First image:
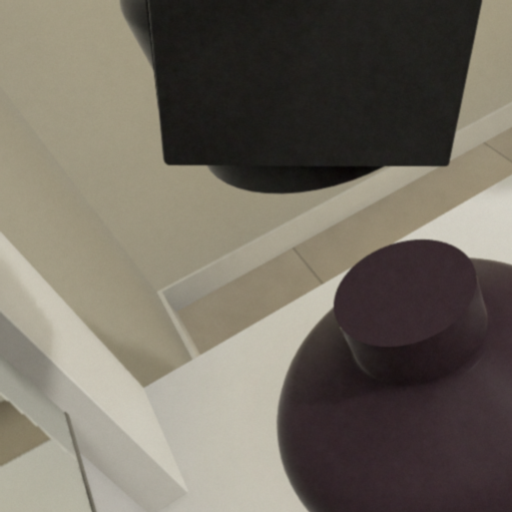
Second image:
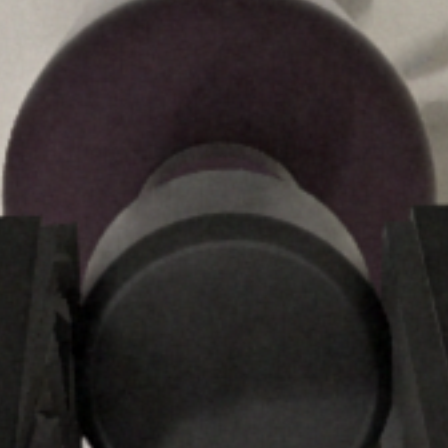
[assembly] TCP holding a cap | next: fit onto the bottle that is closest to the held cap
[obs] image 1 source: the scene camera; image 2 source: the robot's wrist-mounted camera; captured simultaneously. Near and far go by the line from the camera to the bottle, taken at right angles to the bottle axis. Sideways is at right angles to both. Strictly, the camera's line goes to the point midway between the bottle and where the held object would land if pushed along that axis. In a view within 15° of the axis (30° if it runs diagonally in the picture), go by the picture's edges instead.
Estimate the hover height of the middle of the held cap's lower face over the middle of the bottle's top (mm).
36 mm
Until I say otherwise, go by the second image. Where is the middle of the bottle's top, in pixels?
(222, 248)
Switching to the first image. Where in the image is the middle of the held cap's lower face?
(325, 118)
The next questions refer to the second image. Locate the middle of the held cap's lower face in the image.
(226, 311)
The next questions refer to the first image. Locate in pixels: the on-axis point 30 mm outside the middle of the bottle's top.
(352, 149)
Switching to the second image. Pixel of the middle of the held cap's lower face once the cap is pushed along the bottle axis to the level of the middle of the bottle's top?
(220, 234)
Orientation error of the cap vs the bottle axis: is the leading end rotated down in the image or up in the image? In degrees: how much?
Up, 0.4 degrees
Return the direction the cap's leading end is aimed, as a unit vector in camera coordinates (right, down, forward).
[0.04, -0.16, 0.99]
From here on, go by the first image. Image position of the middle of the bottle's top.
(404, 289)
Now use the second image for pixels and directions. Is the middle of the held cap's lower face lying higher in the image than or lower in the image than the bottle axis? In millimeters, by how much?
Higher, 2 mm
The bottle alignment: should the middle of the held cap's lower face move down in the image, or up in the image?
Down
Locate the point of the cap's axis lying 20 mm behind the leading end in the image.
(230, 369)
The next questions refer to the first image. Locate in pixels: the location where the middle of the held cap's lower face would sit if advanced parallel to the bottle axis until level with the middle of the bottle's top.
(394, 293)
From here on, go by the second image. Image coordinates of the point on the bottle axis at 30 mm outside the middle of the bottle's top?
(226, 311)
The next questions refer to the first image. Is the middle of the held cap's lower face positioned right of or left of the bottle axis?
Left
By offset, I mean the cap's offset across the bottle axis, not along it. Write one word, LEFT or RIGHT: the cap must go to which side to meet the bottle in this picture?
RIGHT
